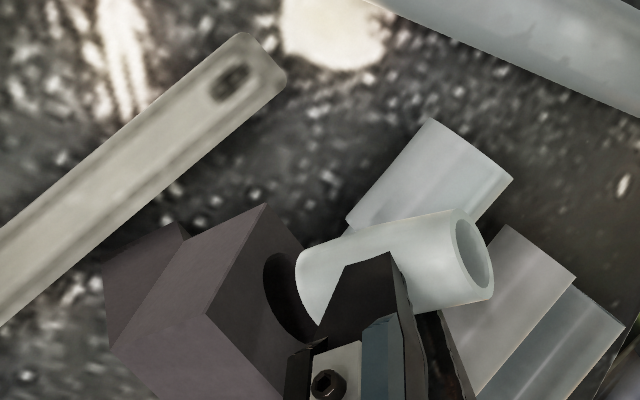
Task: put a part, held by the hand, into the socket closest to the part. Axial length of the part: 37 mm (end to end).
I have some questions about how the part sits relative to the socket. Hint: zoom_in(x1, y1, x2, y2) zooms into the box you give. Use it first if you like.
zoom_in(210, 80, 530, 400)
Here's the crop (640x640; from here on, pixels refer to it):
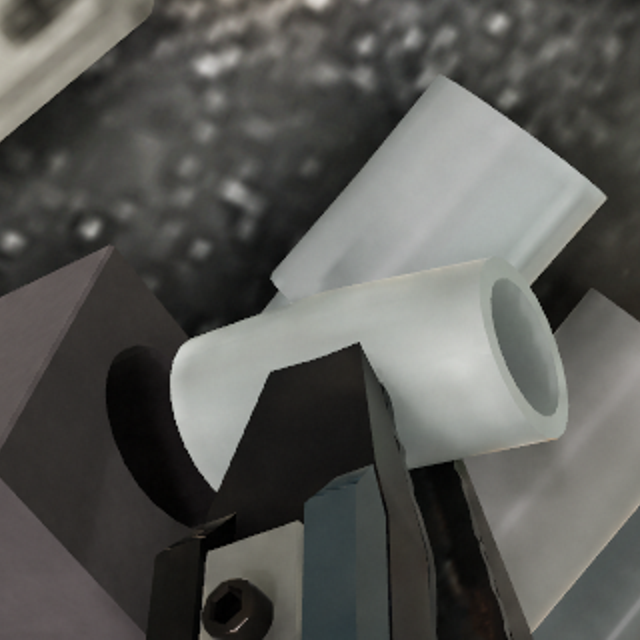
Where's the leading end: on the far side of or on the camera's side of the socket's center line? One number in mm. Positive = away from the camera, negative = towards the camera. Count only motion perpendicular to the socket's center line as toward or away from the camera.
1.8
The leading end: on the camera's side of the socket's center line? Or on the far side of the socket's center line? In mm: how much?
1.8 mm to the far side
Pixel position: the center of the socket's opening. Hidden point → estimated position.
(172, 437)
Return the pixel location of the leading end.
(228, 423)
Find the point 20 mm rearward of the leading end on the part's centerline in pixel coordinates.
(379, 384)
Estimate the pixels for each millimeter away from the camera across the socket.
5.2
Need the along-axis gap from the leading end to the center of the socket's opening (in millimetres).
6.6
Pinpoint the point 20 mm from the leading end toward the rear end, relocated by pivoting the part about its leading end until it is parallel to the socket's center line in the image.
(376, 369)
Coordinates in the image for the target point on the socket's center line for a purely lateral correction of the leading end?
(217, 421)
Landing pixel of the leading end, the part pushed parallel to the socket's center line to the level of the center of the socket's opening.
(183, 439)
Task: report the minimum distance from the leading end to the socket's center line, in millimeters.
1.9
